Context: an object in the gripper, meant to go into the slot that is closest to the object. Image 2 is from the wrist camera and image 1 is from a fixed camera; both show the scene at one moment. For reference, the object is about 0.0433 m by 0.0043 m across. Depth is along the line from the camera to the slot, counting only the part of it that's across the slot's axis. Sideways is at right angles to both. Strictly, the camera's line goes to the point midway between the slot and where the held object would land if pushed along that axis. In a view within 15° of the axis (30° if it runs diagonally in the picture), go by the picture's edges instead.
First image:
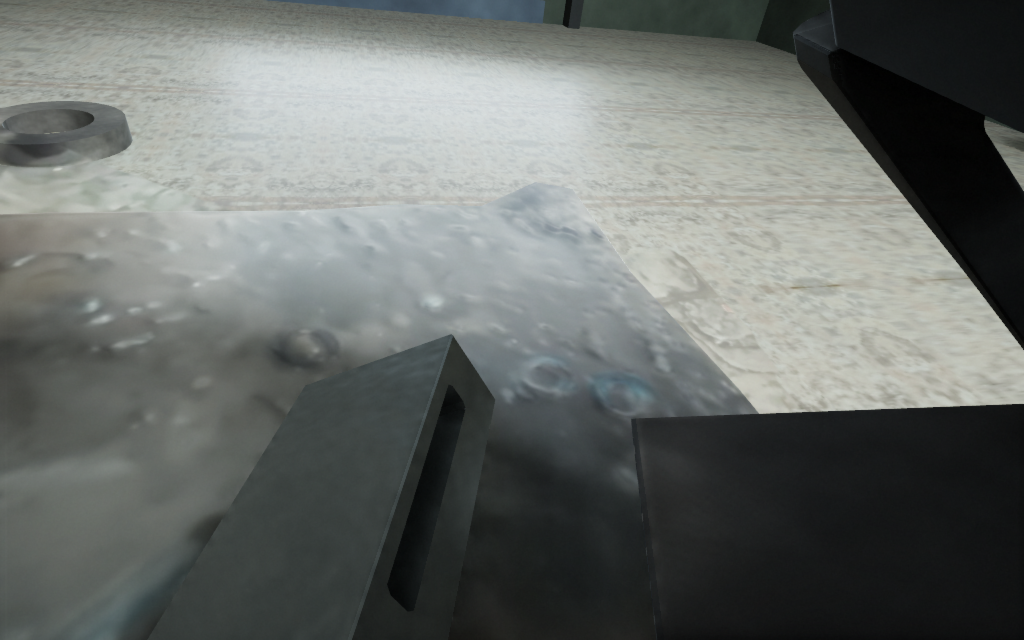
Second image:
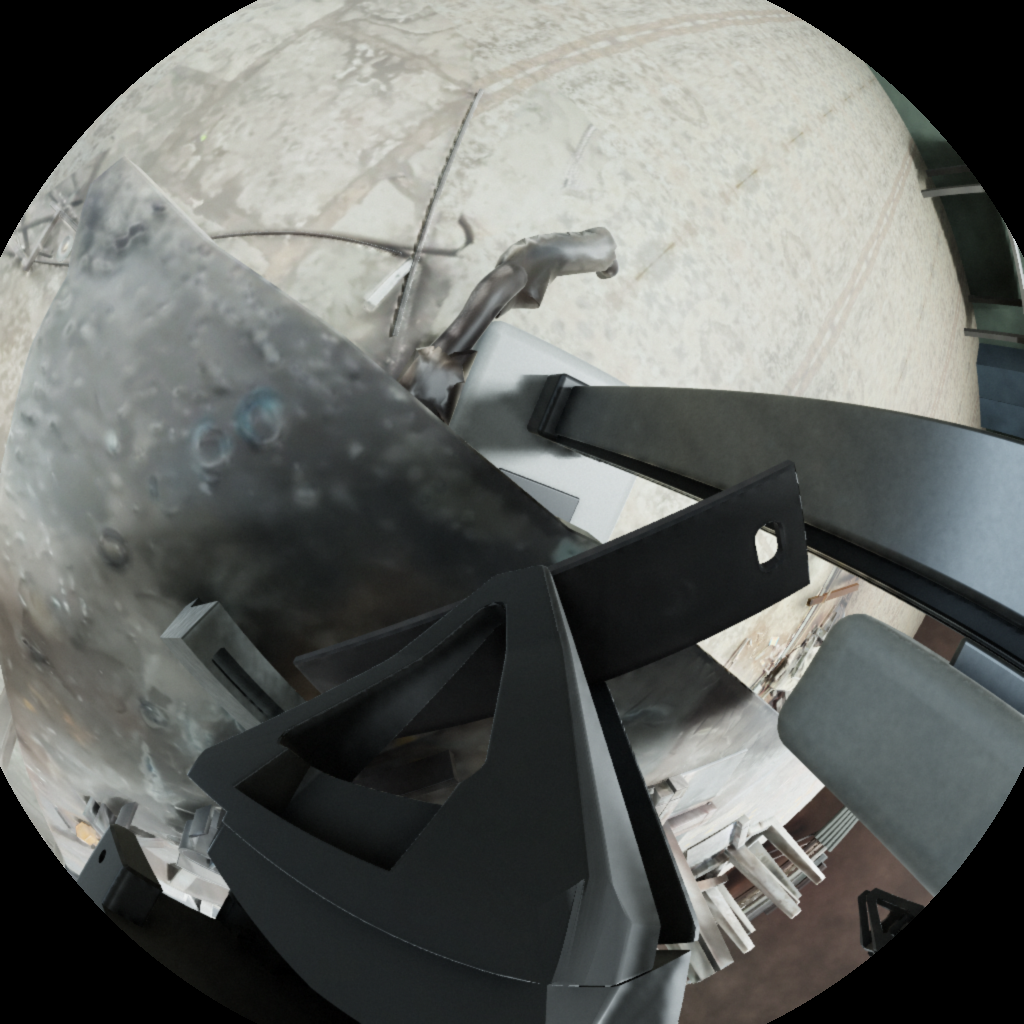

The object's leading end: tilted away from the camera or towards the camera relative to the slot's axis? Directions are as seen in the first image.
towards
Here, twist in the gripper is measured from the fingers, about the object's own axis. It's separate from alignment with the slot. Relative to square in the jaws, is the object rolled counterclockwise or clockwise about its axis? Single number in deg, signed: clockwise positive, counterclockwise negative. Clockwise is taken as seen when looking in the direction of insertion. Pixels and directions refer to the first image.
2
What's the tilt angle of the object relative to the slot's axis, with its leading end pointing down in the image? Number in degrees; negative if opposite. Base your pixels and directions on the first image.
-11
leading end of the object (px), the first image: [641, 521]
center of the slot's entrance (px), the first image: [434, 479]
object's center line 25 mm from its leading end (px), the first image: [813, 520]
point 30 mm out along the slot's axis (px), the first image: [585, 441]
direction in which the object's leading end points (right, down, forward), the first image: [-0.98, 0.07, 0.17]
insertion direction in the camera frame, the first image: [-0.89, 0.31, 0.34]
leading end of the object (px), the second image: [335, 703]
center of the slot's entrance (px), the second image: [256, 696]
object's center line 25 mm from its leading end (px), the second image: [390, 690]
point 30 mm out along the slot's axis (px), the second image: [293, 704]
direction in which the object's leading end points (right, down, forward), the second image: [-0.90, 0.39, 0.17]
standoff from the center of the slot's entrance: 35.3 mm
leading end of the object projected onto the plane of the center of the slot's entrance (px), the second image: [286, 695]
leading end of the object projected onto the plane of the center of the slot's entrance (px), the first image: [449, 558]
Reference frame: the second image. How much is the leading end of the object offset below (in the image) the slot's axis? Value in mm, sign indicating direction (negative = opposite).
-3.2
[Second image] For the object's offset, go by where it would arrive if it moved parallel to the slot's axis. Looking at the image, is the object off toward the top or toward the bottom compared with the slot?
It's off toward the top of the image.
